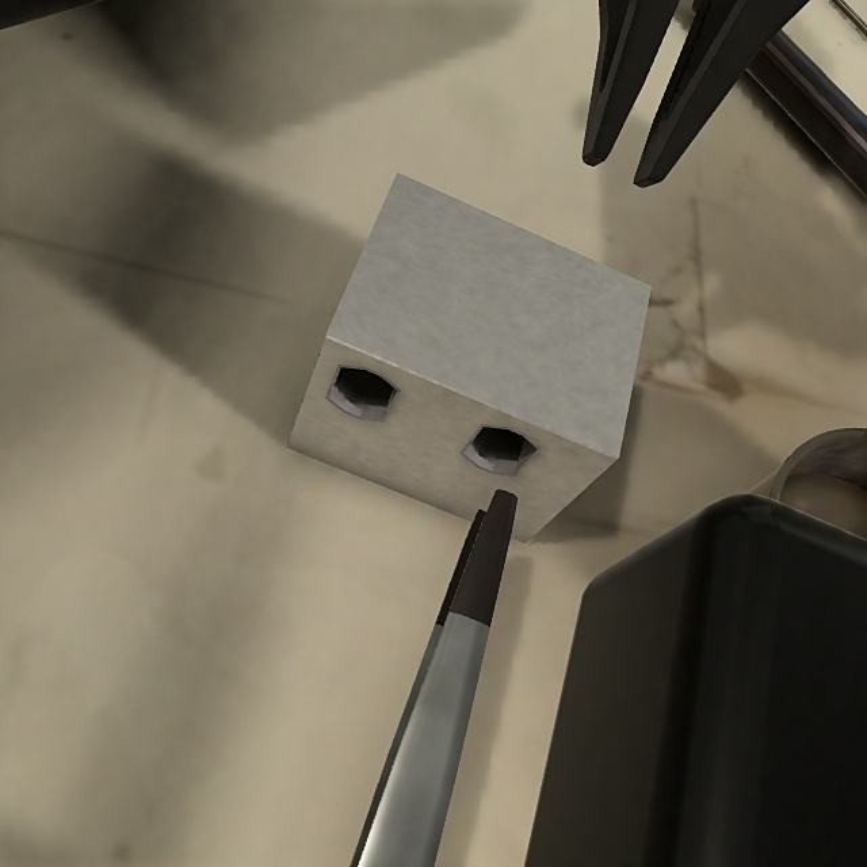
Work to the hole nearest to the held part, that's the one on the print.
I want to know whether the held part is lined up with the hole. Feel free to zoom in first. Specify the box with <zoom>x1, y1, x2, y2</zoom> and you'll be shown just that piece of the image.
<zoom>260, 330, 650, 720</zoom>
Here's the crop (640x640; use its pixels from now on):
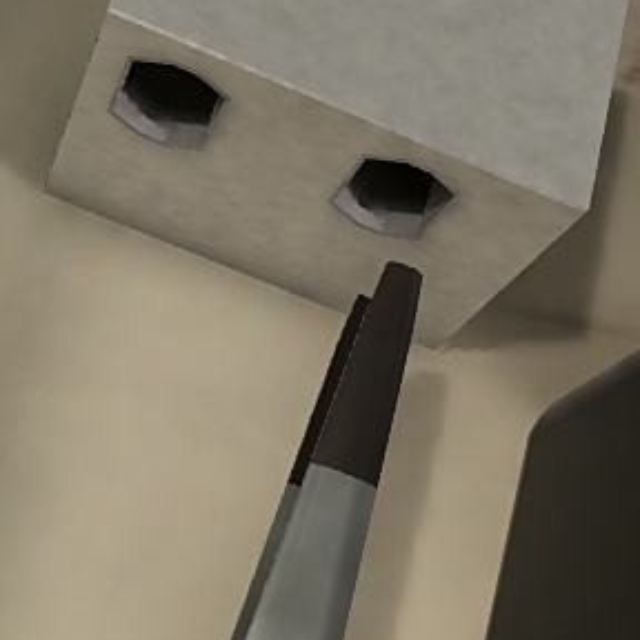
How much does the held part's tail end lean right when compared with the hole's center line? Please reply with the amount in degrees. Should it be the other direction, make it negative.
-1
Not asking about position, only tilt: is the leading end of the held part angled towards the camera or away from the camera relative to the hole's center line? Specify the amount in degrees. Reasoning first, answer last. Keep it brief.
If it were straight, the held part would be seen about 61° from end-on
It's seen about 65° from end-on
Its tail end leans 65 - 61 = 4° away from the camera, so its leading end points towards the camera
So: Towards, 4°
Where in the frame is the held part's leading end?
(388, 285)
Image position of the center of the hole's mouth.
(392, 198)
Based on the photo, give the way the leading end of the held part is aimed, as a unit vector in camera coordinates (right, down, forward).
[0.29, -0.83, 0.48]
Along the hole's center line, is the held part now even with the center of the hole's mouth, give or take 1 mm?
No
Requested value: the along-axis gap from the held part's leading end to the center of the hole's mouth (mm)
13.9 mm
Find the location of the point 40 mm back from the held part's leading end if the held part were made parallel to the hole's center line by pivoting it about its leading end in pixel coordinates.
(316, 556)
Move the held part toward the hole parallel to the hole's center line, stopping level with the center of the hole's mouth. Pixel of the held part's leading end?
(410, 204)
